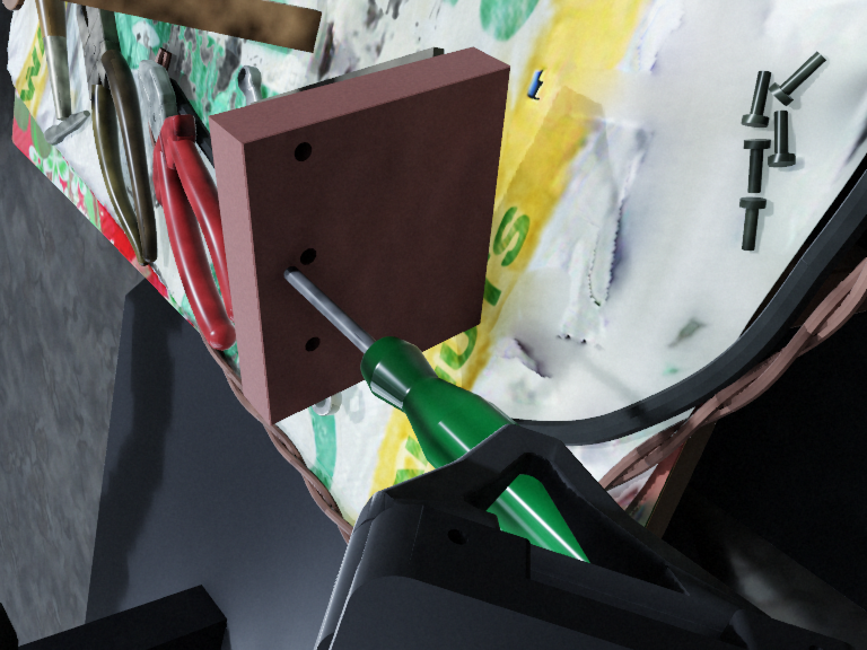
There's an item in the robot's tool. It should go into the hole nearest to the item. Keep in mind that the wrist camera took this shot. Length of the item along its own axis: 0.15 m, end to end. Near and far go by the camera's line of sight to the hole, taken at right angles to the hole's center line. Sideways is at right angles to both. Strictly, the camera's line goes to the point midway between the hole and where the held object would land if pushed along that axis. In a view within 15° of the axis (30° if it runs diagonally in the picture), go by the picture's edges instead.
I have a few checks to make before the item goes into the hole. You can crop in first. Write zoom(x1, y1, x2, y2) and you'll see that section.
zoom(240, 200, 380, 340)
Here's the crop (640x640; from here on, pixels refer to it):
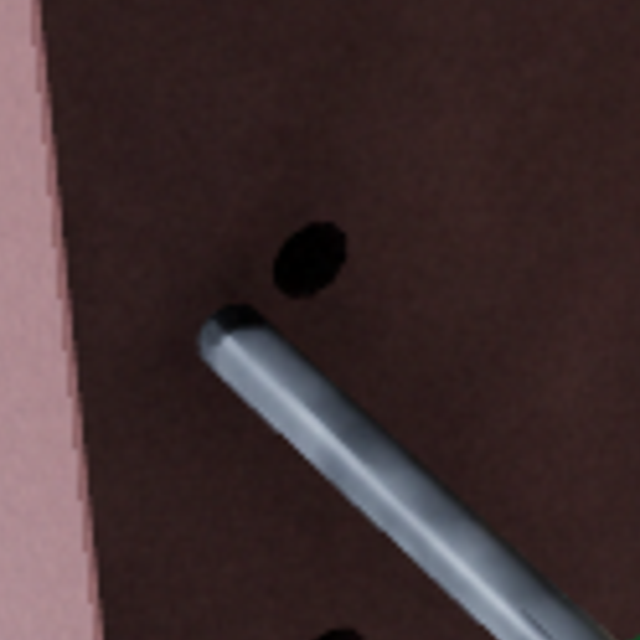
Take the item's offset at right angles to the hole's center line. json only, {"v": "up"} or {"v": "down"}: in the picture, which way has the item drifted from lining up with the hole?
{"v": "down"}
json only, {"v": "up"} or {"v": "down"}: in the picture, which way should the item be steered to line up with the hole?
{"v": "up"}
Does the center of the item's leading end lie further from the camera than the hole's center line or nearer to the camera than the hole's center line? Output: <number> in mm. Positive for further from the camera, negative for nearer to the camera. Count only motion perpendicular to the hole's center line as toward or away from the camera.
-2.7
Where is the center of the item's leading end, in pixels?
(226, 331)
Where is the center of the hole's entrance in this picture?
(310, 260)
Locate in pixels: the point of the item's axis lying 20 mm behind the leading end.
(383, 477)
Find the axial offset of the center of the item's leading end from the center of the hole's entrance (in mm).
1.4 mm
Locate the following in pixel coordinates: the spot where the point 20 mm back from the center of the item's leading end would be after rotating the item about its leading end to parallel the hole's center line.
(384, 479)
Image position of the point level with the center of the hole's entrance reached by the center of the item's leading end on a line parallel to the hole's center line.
(215, 321)
